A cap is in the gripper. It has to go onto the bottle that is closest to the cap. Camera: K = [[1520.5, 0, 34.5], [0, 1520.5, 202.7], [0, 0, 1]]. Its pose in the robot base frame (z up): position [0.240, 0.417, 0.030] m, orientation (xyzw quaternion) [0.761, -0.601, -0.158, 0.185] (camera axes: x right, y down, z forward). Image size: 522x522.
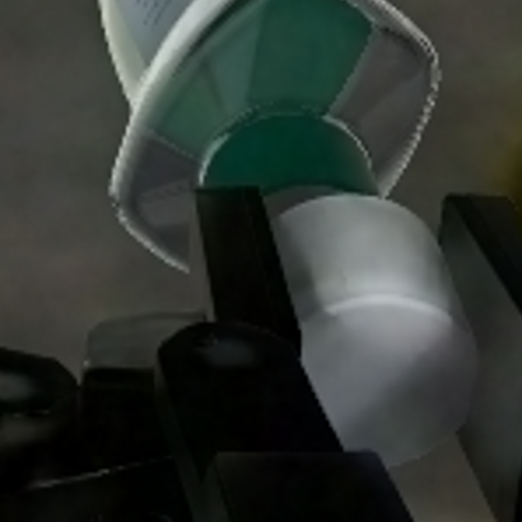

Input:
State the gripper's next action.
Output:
Tilt the cap's rear end 5 degrees to the near side, pivoting on its leading end. Shift the cap 2.8 mm left and 3.2 mm to the near side. Then push it straight on.
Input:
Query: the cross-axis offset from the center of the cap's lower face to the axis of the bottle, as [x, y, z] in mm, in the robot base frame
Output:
[1.2, 4.1, 0.0]
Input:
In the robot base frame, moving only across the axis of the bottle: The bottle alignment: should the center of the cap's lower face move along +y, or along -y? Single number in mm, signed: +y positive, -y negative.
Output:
4.1
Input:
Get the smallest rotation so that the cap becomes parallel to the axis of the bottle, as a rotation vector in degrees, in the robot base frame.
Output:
[-2, 4, 0]
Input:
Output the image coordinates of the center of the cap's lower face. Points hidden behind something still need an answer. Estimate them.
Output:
[338, 280]
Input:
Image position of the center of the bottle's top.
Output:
[305, 259]
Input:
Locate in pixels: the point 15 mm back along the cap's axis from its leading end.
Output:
[362, 367]
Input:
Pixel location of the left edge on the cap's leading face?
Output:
[237, 307]
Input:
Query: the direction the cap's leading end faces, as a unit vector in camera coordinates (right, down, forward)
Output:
[0.00, -0.54, 0.84]
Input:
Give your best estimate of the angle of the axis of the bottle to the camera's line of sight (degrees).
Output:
31 degrees
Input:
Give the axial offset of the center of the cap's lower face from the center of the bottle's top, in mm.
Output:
1.0 mm
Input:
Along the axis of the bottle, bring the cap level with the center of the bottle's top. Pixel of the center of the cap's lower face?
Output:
[336, 276]
